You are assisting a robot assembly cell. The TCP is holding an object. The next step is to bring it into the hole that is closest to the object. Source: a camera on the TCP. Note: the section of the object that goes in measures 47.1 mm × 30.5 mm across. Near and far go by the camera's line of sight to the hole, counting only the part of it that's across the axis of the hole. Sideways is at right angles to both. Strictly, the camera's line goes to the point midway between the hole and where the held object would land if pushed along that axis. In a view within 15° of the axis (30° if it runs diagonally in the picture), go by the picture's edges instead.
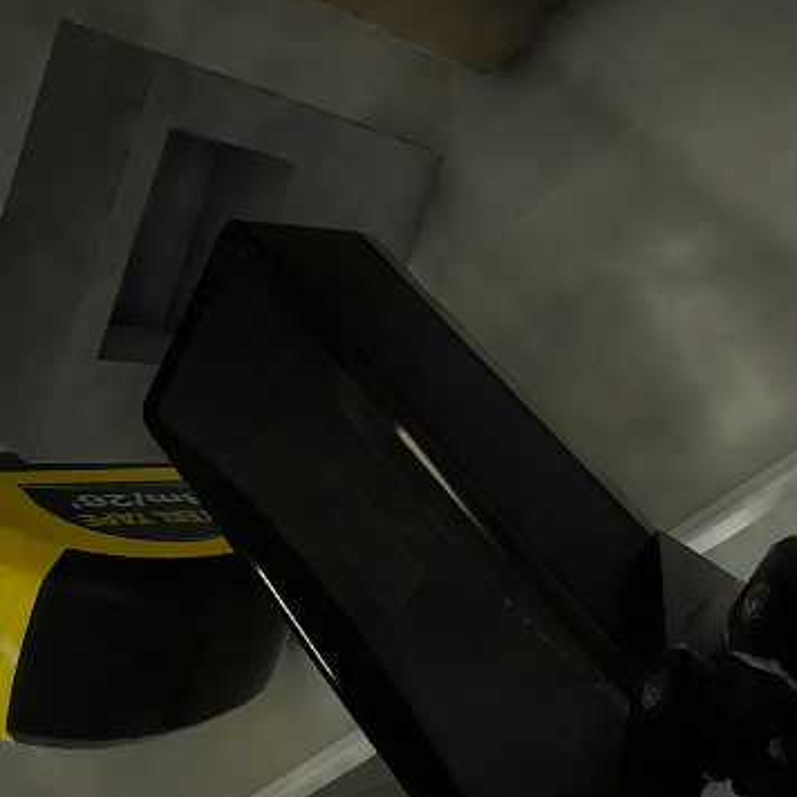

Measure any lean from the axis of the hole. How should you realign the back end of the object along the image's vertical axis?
Tilt it up
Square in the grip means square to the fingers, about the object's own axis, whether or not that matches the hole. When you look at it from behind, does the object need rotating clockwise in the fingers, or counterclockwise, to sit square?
clockwise
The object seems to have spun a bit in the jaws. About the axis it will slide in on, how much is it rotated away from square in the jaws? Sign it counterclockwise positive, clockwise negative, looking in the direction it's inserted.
8°
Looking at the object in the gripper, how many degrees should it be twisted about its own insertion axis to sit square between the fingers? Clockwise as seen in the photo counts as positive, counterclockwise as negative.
8°
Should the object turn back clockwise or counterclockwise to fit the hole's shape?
clockwise
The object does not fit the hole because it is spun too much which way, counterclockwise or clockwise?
counterclockwise
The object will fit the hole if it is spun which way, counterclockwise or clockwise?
clockwise
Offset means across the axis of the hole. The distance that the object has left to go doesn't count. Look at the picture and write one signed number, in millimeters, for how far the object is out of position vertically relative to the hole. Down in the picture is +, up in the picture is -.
+5 mm
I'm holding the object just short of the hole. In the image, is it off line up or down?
down
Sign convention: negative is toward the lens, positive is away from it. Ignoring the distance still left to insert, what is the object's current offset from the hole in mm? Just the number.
-2
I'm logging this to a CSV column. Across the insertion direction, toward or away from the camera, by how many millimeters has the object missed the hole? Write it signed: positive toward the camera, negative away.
2
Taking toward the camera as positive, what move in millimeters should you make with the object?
-2 mm
